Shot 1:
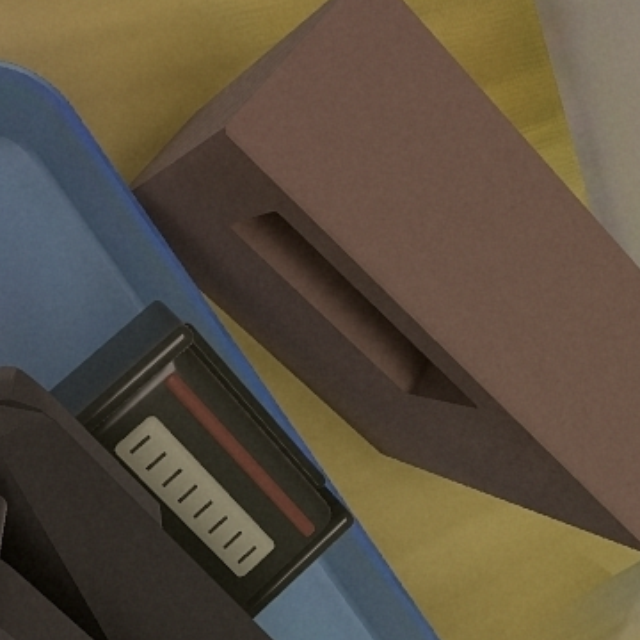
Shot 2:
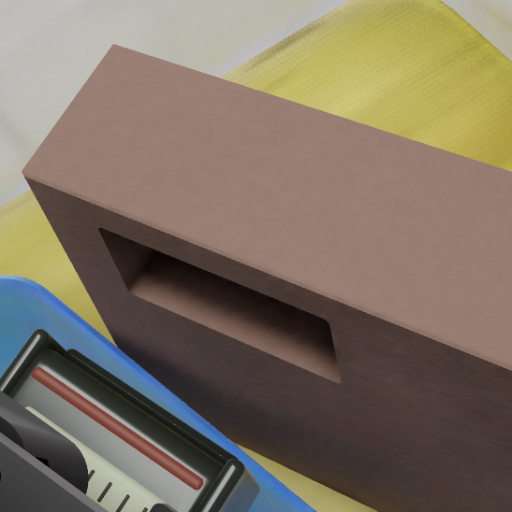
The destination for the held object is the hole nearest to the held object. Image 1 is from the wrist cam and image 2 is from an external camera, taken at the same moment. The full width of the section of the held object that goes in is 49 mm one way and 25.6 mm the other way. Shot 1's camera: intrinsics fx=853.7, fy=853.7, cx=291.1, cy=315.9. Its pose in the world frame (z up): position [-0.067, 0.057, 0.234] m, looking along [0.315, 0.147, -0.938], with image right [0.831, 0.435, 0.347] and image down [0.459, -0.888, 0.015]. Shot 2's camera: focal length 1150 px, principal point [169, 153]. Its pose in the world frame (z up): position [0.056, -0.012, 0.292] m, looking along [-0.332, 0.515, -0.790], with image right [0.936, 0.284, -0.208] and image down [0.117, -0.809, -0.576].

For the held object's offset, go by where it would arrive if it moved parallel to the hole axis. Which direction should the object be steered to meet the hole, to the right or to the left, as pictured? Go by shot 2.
It should be steered to the right.

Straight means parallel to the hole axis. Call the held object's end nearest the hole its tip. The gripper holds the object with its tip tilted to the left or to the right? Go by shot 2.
The tip is tilted to the right.

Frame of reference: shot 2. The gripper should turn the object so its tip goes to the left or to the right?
So the tip goes to the left.

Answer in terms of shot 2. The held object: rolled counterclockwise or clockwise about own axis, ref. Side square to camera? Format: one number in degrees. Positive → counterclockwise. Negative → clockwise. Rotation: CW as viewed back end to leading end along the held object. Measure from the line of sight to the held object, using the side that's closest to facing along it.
17

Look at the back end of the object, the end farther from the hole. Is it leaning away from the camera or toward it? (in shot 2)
Away

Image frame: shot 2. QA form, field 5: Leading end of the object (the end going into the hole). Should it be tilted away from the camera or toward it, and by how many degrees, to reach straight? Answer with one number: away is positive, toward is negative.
10°

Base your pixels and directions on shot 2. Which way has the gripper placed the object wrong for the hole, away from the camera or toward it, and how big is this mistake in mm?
Away from the camera, 1.9 mm.

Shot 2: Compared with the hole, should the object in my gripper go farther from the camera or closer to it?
It should go closer to the camera.

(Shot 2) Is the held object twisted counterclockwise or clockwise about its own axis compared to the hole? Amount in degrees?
Clockwise, 6 degrees

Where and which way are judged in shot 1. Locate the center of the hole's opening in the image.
[349, 313]

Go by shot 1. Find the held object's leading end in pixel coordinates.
[260, 403]

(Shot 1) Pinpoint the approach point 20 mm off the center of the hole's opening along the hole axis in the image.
[282, 396]

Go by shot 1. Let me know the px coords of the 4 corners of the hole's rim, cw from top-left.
[227, 224], [276, 210], [480, 409], [405, 393]

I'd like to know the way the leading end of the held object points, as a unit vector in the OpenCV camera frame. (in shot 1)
[0.74, -0.66, 0.12]

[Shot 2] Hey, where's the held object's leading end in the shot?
[154, 402]

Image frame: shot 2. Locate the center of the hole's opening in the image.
[219, 305]

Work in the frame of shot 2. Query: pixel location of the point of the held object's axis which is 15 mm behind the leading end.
[109, 468]

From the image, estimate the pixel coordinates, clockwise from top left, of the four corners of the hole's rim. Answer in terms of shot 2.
[96, 225], [328, 320], [342, 385], [129, 293]

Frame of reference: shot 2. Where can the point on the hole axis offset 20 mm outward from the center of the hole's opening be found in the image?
[170, 389]

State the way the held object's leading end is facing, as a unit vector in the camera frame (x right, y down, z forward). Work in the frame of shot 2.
[0.56, -0.79, 0.25]

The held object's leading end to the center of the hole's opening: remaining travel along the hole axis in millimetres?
23.4 mm

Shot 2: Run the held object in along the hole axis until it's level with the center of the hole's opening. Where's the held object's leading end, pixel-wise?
[211, 304]

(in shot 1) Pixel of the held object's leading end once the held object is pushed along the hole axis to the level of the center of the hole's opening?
[339, 306]

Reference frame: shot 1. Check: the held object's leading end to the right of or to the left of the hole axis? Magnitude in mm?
Left, 2.3 mm
